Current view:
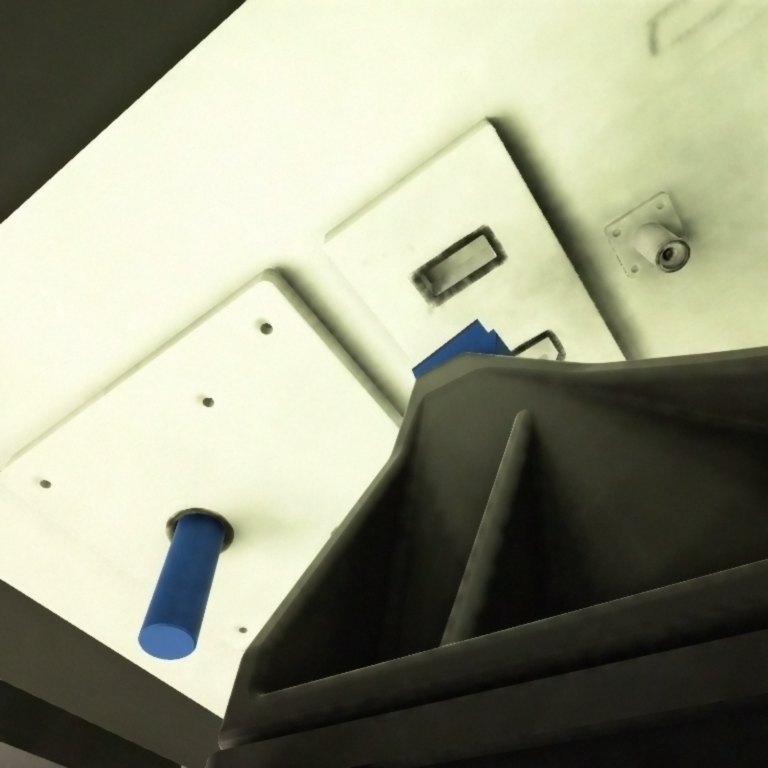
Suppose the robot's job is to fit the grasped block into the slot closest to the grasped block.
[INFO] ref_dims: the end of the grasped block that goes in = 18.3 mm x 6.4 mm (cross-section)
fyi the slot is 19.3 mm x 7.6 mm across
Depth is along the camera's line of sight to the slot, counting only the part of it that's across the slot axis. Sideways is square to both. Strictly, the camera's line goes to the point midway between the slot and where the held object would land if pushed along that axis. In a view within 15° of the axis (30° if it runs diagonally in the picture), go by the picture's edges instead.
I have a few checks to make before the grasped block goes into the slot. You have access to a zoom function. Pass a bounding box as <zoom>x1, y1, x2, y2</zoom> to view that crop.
<zoom>340, 190, 550, 400</zoom>
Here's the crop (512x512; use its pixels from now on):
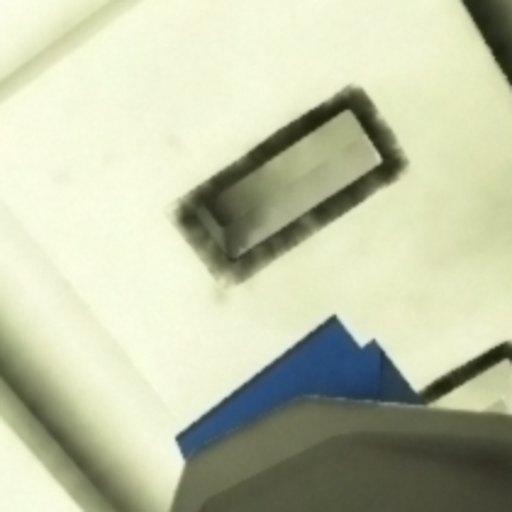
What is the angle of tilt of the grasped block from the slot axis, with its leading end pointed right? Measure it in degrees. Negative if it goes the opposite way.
-7
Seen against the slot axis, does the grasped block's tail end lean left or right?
Right
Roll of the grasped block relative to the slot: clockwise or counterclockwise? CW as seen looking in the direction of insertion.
Counterclockwise
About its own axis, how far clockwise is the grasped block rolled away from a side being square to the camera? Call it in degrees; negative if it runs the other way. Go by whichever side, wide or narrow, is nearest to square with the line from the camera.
-9
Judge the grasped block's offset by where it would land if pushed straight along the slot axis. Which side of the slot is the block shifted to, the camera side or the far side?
The far side, 6.8 mm.
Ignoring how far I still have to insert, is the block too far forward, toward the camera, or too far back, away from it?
It's too far back.
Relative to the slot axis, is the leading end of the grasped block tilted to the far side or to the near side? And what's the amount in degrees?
2° to the far side
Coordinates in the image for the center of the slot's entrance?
(288, 188)
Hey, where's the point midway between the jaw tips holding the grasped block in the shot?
(289, 472)
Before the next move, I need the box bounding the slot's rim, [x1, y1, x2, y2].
[192, 106, 385, 265]
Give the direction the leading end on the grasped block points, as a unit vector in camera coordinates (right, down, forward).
[-0.14, -0.46, 0.88]
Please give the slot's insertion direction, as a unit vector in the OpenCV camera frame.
[-0.04, -0.52, 0.85]
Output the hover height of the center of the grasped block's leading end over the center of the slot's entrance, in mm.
29.7
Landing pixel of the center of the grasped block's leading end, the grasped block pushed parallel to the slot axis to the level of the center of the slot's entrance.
(236, 269)
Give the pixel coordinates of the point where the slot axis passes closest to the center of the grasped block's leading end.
(336, 307)
